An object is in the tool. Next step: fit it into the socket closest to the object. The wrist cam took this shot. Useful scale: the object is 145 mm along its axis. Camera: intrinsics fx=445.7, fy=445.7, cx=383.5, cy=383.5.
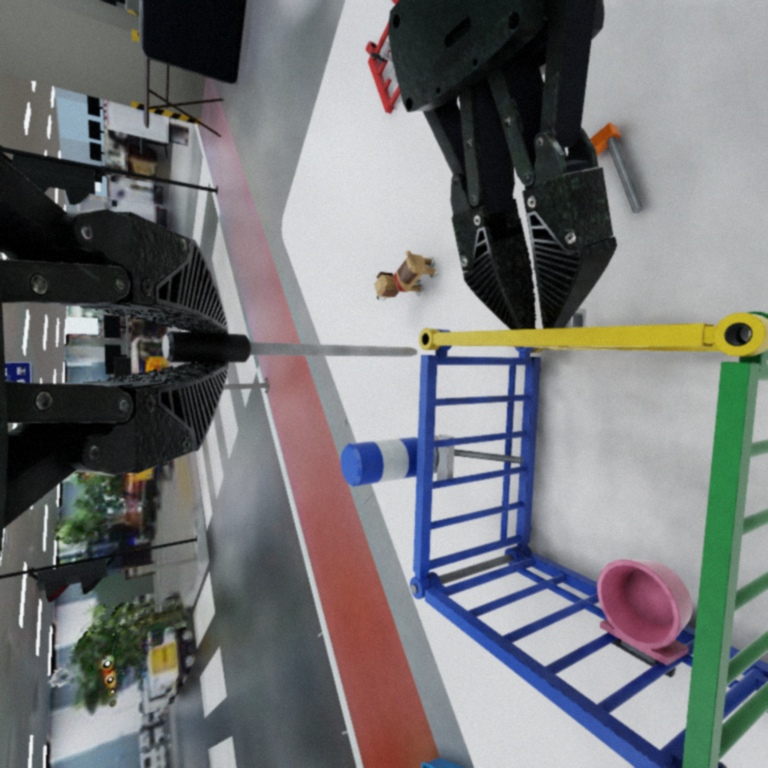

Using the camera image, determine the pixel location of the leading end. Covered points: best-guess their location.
[415, 352]

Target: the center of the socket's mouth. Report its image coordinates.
[425, 339]

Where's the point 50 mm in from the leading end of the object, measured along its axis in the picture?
[350, 350]

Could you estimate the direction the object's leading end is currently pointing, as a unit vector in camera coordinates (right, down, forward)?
[0.76, -0.03, 0.65]

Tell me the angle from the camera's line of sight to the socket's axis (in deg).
53 degrees

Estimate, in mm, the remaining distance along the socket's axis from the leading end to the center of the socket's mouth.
8.5 mm

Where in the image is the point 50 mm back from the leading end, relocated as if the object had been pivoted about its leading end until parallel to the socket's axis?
[343, 350]

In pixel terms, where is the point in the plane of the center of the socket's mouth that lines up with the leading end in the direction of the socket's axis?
[426, 352]

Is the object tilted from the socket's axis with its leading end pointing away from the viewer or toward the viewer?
Away

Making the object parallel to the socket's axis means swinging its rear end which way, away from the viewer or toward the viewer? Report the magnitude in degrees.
Away, 9 degrees

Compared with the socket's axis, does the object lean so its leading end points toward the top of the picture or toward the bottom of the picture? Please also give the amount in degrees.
0 degrees

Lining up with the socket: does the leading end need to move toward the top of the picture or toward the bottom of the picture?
Up

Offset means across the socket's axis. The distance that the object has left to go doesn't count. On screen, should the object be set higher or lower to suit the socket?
higher

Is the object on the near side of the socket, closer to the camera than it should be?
Yes

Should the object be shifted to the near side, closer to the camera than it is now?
No
